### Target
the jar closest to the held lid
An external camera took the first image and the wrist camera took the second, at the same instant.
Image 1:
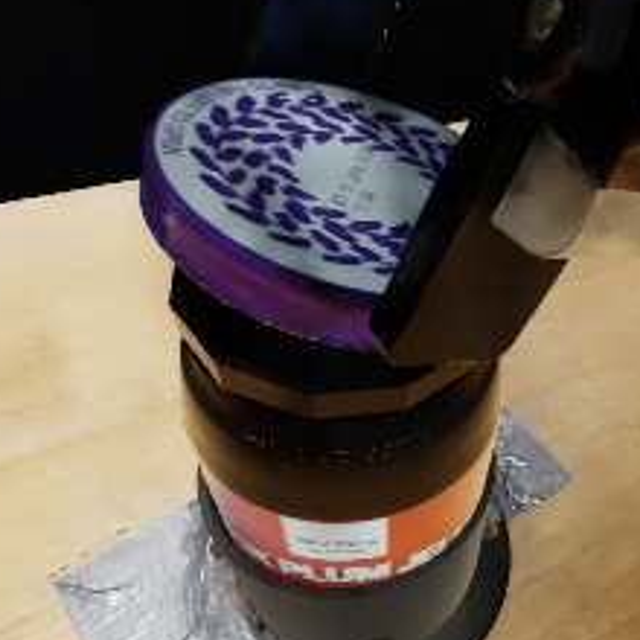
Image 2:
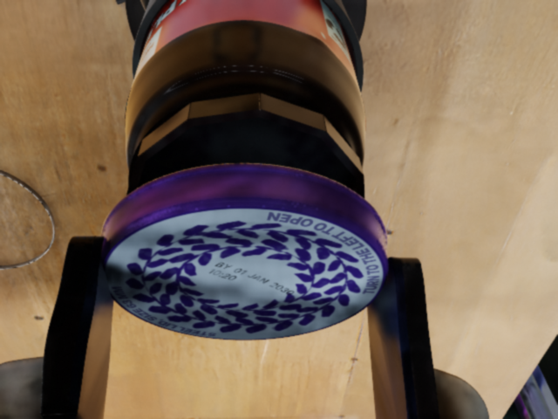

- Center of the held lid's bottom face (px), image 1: (358, 220)
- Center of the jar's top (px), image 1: (344, 265)
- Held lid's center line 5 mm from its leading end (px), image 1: (363, 195)
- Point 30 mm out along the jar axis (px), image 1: (334, 117)
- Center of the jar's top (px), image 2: (247, 215)
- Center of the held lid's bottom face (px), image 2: (246, 252)
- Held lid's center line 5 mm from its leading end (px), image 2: (246, 270)
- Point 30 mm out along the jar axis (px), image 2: (246, 311)
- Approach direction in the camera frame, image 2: [-0.04, -0.65, 0.76]
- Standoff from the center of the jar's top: 10 mm
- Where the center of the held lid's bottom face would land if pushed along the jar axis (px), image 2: (246, 224)
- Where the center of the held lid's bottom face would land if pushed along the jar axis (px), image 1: (359, 262)
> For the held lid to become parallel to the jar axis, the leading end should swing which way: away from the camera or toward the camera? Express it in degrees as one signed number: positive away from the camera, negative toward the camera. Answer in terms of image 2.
+14
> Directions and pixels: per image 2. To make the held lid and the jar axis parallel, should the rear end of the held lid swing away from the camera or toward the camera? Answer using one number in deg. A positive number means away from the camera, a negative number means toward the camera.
-14
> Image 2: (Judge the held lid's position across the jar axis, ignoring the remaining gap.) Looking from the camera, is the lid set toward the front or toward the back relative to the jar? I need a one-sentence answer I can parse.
It is set toward the back.
